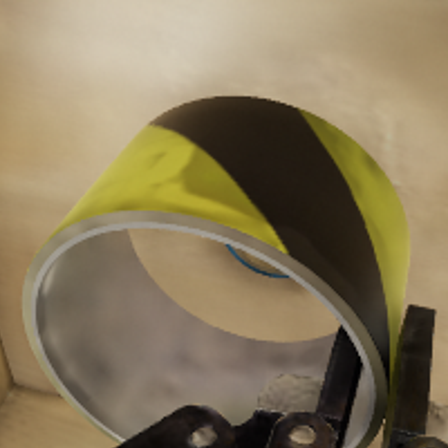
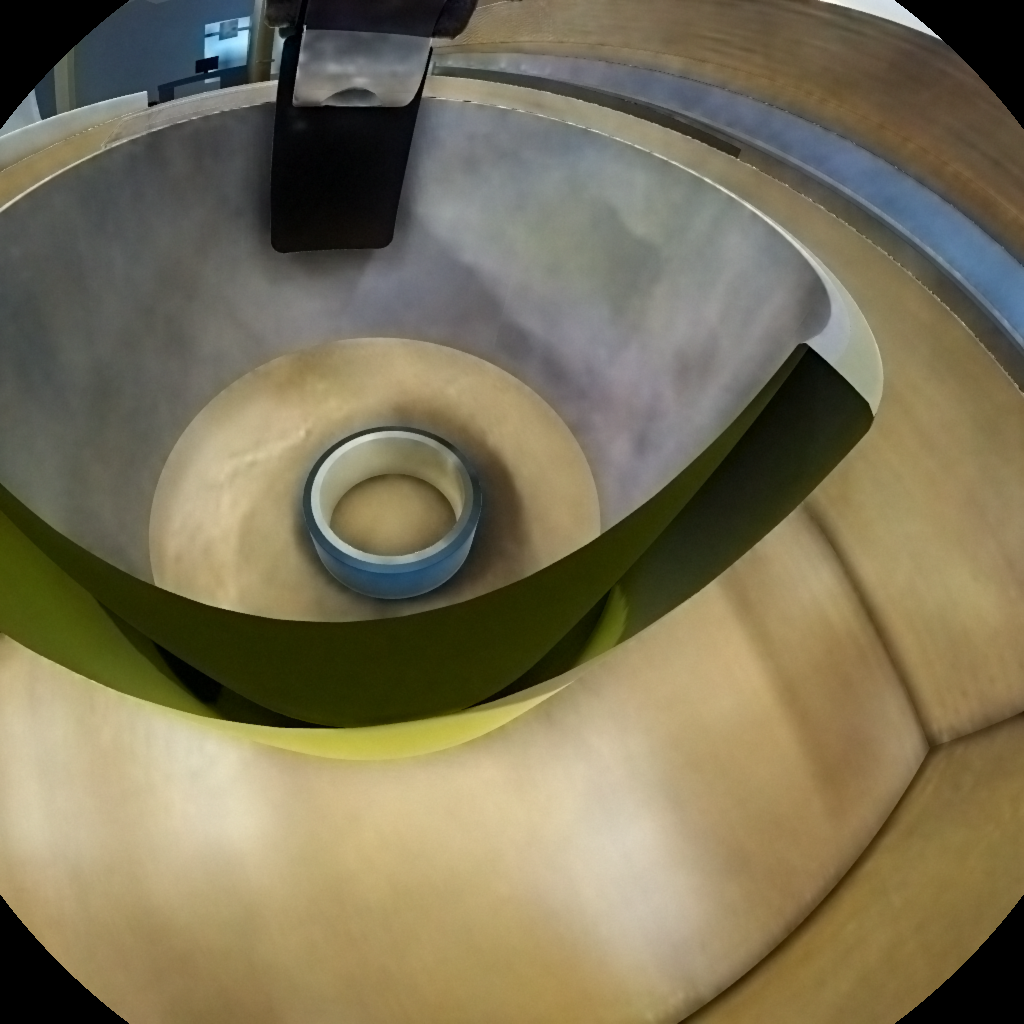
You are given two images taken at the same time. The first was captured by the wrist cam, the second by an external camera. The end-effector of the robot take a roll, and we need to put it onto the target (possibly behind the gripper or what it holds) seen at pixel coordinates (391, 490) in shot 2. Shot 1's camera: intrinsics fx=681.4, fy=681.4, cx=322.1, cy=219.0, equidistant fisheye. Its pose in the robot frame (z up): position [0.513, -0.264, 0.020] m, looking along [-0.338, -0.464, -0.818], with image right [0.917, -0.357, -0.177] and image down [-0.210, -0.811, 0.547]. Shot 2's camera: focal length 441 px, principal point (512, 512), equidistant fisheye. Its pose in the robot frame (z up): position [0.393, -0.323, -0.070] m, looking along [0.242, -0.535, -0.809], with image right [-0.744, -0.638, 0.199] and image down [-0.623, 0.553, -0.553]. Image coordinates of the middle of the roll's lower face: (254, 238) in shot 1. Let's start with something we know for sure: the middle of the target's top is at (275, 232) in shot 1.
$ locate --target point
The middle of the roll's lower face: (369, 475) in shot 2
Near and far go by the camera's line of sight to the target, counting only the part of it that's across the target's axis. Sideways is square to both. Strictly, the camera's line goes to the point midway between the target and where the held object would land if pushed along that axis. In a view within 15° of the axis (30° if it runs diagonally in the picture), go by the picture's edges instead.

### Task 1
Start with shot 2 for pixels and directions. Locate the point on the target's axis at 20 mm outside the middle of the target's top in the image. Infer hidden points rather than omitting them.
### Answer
(389, 413)
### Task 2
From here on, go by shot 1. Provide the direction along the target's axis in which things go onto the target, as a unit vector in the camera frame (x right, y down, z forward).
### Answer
[0.18, -0.55, 0.82]
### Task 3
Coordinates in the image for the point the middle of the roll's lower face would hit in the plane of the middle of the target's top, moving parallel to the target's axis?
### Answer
(263, 217)
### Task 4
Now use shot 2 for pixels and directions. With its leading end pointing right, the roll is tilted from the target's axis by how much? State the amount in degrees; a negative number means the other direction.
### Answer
0
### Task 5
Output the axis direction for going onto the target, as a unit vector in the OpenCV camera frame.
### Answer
[-0.20, 0.55, 0.81]
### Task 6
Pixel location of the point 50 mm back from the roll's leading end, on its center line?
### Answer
(369, 141)
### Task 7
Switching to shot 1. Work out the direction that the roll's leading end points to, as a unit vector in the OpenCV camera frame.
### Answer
[0.18, -0.55, 0.81]
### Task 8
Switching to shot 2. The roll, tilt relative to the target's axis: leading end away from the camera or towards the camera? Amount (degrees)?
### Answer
0°
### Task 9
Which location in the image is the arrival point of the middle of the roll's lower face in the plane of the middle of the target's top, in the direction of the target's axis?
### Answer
(372, 511)
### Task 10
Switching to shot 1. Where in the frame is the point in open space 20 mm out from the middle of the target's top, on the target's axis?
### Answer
(258, 274)
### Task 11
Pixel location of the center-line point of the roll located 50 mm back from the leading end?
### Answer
(195, 366)
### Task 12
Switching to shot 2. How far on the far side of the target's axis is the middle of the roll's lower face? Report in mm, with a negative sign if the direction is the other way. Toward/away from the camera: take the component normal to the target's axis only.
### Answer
-4
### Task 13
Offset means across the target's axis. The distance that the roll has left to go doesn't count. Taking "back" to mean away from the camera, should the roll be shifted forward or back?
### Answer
back
